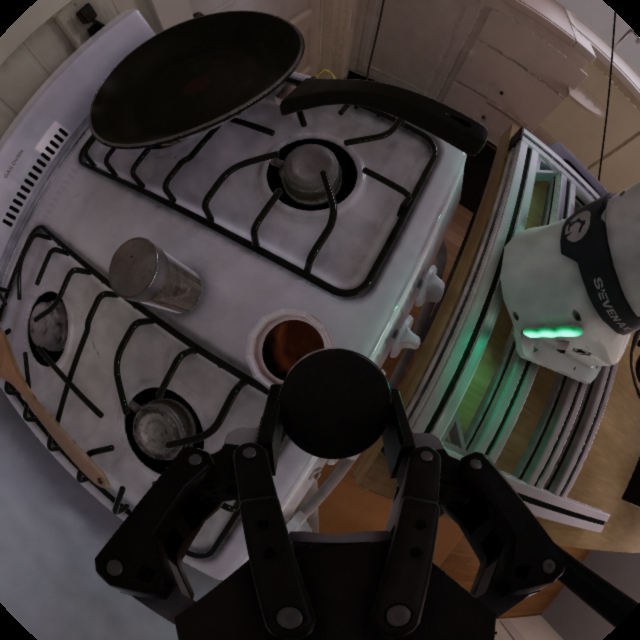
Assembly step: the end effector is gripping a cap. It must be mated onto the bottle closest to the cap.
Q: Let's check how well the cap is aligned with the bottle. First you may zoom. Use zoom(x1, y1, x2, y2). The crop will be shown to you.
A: zoom(80, 270, 400, 590)
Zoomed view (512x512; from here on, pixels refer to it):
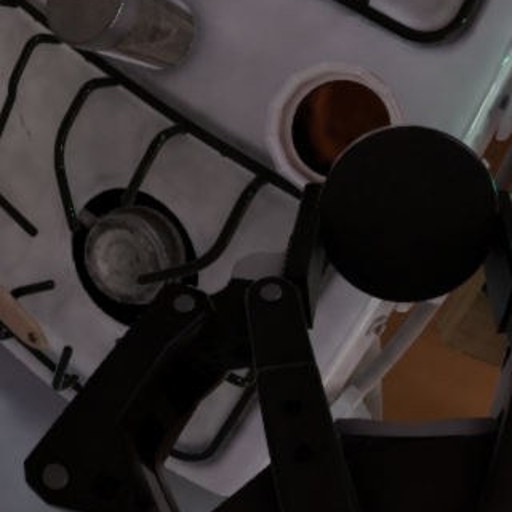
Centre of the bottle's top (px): (332, 131)
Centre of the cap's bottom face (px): (404, 206)
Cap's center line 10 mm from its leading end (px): (407, 212)
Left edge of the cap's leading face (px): (321, 205)
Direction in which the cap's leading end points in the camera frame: [-0.04, 0.08, 1.00]
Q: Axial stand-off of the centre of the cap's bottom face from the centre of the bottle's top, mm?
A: Unclear from nearly end-on: about 1 to 17 mm. A side view would help.
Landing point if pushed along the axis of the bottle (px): (403, 203)
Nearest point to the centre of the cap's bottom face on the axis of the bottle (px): (331, 131)
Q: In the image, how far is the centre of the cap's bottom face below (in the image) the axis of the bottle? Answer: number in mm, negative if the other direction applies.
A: +22.7
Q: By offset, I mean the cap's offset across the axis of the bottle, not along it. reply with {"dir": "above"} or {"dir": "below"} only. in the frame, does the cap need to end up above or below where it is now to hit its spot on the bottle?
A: {"dir": "above"}
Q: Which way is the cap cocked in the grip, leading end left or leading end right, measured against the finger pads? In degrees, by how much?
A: 2° left
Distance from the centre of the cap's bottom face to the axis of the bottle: 31.7 mm
